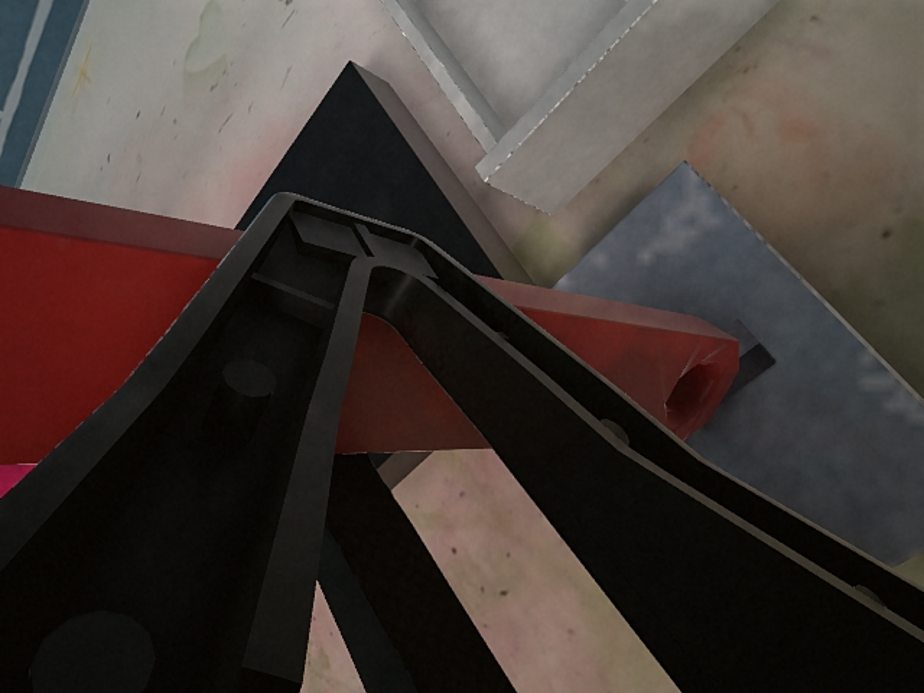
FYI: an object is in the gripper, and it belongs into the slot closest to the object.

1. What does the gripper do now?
Swing the object's back end 2.2 deg toward the top of the picture and 14.1 deg nearer to the camera, pivoting on its leading end. Turn it 20.0 deg clockwise, as seen from its back end. Shift the object 1 mm toward the top of the picture. Then guide it straight in.
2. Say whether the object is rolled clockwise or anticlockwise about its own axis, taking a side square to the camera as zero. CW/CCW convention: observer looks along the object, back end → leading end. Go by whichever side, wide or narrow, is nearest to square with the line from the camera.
clockwise
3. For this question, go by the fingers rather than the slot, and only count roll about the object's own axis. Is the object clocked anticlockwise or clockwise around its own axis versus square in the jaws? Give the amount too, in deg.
anticlockwise, 14.5 deg
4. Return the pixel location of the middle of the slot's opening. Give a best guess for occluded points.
[708, 377]
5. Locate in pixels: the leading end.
[704, 381]
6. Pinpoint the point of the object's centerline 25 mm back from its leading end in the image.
[614, 374]
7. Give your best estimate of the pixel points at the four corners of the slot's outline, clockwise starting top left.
[646, 391], [738, 318], [777, 361], [679, 434]
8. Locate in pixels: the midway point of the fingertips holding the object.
[306, 330]
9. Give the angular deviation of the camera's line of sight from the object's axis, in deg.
30.6 deg
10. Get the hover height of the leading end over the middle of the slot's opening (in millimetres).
2 mm
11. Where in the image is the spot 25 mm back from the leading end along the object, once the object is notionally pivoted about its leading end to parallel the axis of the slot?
[652, 373]
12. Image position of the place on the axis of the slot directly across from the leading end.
[705, 376]
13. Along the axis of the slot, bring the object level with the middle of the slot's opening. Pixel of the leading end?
[708, 381]
